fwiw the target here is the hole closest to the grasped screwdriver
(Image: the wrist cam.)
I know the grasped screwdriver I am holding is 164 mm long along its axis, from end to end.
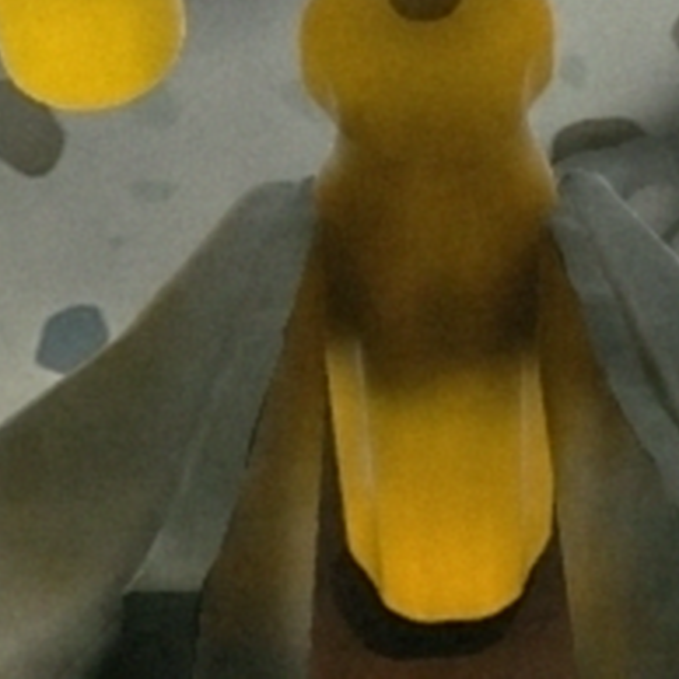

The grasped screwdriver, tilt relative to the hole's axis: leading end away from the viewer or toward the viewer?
Away
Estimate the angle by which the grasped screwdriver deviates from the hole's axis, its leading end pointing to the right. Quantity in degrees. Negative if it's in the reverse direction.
0
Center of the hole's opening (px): [432, 573]
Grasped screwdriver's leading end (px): [450, 538]
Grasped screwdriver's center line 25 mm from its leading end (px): [442, 375]
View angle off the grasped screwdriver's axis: 30°
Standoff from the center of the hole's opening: 4.1 mm
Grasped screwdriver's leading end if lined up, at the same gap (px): [430, 542]
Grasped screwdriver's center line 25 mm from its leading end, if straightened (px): [438, 328]
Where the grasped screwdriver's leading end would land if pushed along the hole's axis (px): [452, 570]
